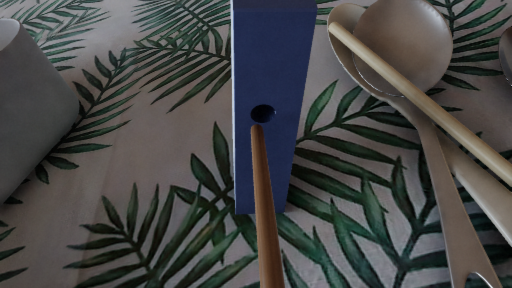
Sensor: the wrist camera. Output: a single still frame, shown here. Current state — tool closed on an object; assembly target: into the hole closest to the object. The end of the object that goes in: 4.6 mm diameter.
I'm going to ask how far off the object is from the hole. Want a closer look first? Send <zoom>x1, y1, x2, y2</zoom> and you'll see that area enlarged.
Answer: <zoom>220, 90, 330, 200</zoom>
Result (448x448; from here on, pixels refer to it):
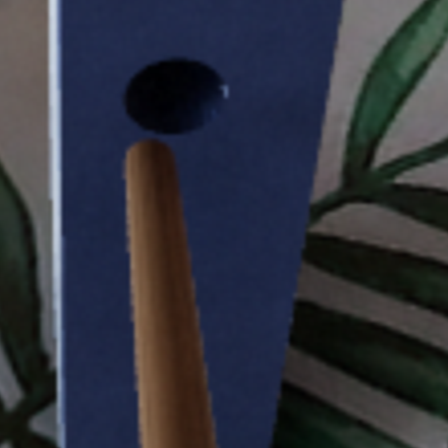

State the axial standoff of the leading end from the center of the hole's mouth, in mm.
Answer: 3.4 mm

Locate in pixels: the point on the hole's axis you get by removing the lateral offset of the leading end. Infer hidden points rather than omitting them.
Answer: (178, 130)

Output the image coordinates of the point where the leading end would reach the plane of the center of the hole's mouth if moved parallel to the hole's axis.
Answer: (146, 118)

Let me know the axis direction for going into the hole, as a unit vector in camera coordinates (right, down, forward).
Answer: [-0.07, -0.73, 0.68]

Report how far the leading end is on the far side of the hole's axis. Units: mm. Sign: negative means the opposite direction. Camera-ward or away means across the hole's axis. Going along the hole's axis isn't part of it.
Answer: 1.7

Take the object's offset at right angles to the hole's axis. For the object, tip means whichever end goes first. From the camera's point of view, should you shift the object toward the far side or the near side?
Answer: The near side

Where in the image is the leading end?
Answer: (149, 150)

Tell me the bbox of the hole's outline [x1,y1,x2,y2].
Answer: [123, 58, 226, 134]

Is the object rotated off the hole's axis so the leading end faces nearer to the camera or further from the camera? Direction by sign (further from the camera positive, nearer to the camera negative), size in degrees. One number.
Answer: 0

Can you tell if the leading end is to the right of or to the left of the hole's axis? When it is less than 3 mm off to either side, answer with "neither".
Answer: neither

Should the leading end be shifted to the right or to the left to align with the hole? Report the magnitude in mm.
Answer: right, 2.3 mm

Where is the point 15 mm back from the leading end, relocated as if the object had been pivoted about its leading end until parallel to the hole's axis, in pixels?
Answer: (165, 313)

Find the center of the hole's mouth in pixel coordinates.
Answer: (175, 97)

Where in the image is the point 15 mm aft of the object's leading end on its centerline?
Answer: (165, 314)
